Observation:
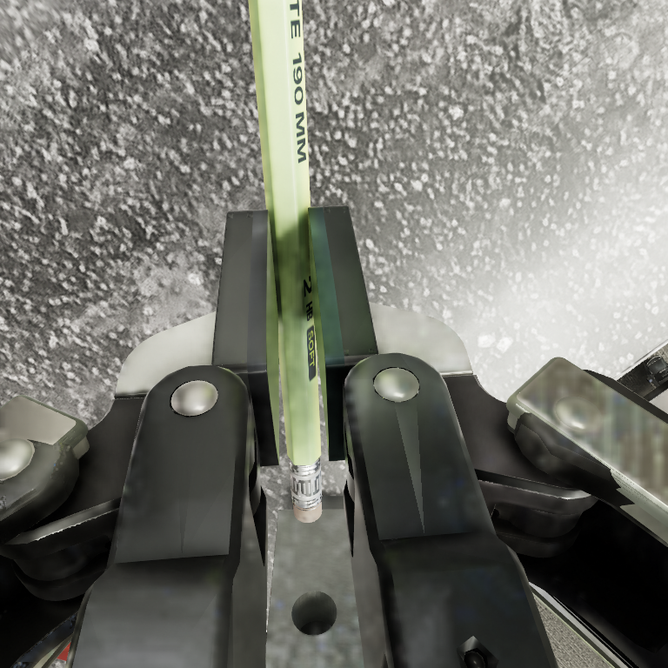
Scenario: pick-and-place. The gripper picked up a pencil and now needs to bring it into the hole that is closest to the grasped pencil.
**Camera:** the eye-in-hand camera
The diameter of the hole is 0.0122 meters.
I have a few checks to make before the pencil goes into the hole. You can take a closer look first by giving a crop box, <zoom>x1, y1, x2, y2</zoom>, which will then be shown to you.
<zoom>200, 398, 470, 668</zoom>
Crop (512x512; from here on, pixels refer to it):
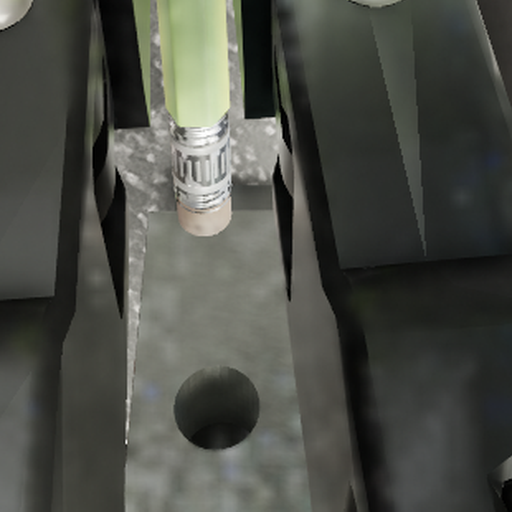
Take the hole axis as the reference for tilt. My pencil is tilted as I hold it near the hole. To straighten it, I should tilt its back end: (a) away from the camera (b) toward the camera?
b
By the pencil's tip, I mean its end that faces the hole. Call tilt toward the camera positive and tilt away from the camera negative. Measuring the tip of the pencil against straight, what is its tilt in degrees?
+4°
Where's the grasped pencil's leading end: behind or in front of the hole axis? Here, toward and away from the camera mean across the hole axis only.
behind
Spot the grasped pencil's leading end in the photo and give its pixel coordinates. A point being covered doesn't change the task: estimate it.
(204, 217)
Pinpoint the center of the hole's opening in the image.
(216, 406)
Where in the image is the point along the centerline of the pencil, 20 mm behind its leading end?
(197, 102)
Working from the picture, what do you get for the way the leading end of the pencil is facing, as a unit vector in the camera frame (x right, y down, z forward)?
[0.02, 0.84, 0.54]
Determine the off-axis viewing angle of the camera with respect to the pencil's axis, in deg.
40°
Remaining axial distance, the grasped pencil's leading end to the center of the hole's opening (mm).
34.5 mm
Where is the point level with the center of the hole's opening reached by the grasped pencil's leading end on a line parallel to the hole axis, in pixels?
(216, 361)
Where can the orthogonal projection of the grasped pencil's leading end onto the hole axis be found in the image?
(205, 263)
